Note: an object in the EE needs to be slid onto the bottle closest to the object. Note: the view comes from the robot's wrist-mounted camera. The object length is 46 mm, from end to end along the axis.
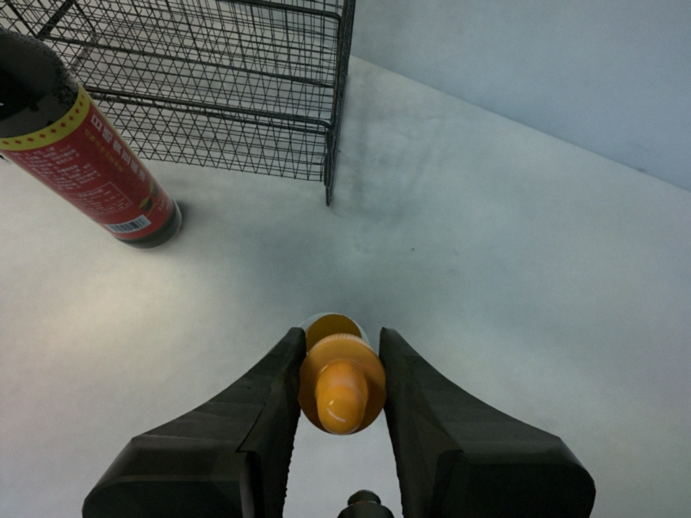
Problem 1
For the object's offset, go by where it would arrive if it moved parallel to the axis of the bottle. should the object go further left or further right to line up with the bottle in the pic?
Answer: further left

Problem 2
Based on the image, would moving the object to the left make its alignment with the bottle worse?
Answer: No

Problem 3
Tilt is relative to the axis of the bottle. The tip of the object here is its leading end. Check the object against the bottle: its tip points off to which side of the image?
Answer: Right

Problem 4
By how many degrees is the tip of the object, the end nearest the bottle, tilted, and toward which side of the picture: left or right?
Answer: 5° to the right

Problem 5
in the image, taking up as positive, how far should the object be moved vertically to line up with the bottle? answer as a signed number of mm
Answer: +14 mm

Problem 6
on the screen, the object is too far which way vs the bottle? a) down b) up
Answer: a

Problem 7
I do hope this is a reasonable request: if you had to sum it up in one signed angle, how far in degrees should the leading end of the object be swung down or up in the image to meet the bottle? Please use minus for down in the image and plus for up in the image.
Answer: -13°

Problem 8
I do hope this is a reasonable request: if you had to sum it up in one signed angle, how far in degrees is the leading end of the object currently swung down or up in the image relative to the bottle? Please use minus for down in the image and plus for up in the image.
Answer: +13°

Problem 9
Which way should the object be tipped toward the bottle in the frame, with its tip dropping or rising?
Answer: dropping
